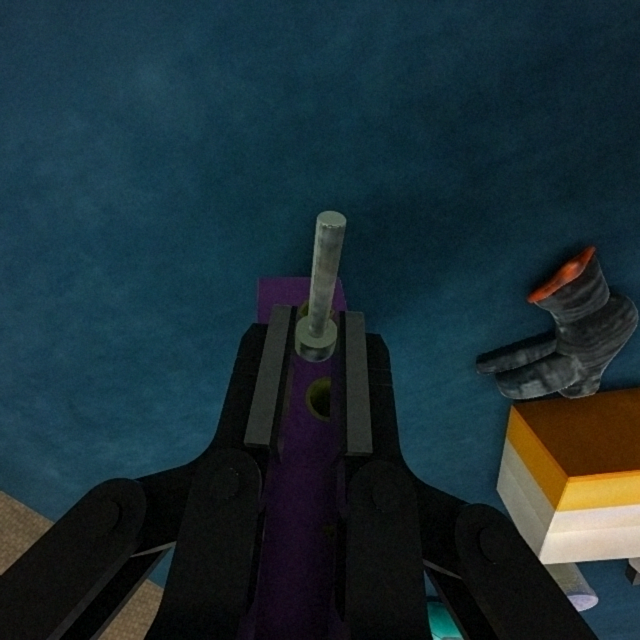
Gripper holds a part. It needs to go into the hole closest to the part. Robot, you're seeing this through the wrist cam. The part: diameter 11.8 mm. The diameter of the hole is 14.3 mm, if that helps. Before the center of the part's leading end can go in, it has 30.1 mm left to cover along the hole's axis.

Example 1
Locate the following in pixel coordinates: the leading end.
[314, 345]

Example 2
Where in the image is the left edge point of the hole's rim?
[310, 394]

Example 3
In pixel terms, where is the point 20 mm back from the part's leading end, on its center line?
[321, 298]

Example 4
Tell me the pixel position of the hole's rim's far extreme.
[332, 381]

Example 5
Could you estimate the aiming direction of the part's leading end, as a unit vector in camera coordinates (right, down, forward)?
[-0.09, 0.64, 0.76]

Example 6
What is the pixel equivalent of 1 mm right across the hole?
2.7

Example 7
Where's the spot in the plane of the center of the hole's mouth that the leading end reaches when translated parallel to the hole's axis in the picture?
[308, 391]

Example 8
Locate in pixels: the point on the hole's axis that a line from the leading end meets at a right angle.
[341, 354]

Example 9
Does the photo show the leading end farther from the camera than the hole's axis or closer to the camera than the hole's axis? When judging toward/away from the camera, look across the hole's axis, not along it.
farther

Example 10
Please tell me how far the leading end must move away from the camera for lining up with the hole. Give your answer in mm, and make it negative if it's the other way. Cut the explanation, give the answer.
-1

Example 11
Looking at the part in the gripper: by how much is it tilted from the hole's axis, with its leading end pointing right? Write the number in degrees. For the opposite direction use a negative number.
0

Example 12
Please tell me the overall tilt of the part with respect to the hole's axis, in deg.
0
